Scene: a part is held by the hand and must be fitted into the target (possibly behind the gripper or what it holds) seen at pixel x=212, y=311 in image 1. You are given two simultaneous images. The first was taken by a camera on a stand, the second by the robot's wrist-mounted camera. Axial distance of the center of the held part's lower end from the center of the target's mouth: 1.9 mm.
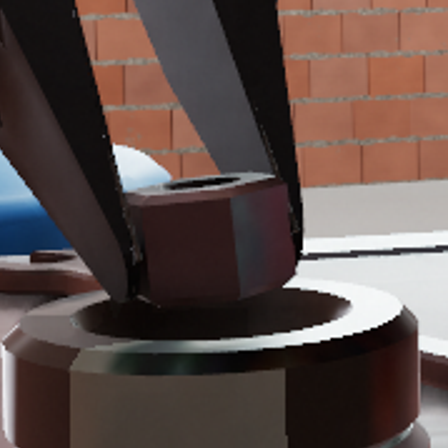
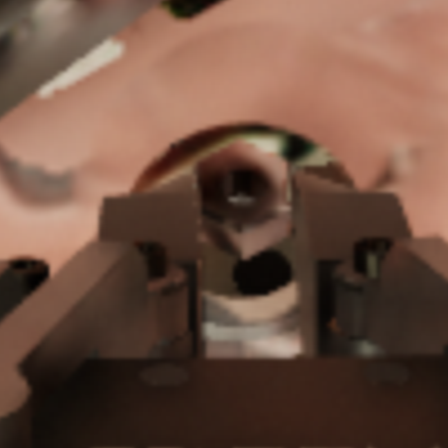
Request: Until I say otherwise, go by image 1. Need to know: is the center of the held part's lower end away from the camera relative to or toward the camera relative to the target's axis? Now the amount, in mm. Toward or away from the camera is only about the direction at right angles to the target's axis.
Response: Away, 0.1 mm

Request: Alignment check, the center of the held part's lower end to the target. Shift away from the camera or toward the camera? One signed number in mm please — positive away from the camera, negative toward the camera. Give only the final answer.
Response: -0.1

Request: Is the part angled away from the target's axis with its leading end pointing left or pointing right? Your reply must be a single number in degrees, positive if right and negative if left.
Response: +5

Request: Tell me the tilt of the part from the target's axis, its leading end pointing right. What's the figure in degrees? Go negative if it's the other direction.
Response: +5
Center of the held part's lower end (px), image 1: [212, 290]
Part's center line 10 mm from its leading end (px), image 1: [200, 183]
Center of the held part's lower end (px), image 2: [240, 215]
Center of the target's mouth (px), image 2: [242, 221]
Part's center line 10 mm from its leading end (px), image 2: [241, 183]
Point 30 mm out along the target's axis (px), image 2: [227, 112]
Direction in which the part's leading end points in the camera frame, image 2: [0.01, 0.63, 0.77]
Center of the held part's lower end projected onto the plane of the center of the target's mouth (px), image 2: [241, 221]
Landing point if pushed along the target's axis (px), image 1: [213, 311]

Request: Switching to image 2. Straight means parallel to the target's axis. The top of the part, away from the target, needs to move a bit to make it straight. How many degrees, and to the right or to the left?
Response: 4° to the left
